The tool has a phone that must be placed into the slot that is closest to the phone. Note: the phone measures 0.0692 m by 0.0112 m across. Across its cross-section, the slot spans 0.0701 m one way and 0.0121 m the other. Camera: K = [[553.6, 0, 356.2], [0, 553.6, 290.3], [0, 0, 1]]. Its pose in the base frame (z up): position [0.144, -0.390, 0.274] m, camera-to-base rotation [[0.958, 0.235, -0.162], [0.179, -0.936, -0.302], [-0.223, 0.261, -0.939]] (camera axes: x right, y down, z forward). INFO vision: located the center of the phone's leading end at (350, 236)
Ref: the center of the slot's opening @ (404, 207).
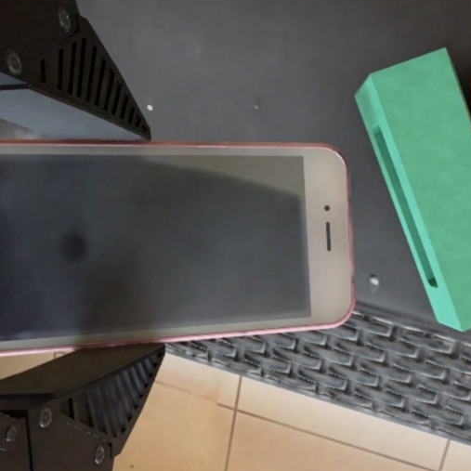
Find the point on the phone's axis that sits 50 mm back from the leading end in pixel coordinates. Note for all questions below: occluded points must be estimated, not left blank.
(217, 241)

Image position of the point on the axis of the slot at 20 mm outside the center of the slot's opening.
(359, 225)

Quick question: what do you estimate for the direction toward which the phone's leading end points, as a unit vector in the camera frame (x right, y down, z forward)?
[0.96, -0.06, 0.29]

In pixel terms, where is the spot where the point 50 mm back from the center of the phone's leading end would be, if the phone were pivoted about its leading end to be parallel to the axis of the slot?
(227, 285)

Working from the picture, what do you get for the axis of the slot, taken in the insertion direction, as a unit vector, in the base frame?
[0.76, 0.47, -0.45]

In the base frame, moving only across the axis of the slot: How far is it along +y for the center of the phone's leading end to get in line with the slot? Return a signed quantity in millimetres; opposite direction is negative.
0

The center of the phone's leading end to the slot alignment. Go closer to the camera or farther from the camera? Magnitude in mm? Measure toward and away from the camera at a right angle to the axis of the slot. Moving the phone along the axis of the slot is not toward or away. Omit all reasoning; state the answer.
Farther, 7 mm

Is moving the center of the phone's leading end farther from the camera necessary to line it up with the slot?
Yes

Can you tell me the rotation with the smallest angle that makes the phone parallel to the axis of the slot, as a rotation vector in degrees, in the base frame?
[10, 0, 17]

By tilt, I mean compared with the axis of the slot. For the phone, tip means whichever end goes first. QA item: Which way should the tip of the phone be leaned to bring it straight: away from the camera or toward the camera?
The tip should be leaned 7° toward the camera.

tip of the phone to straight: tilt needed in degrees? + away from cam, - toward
-7°

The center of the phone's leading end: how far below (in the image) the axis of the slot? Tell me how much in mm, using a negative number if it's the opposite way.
+2

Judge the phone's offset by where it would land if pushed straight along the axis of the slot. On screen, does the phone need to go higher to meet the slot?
Yes

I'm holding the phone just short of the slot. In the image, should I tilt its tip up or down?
Up

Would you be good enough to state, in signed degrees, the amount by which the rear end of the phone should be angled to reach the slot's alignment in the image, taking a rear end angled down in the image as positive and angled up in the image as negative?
+19°
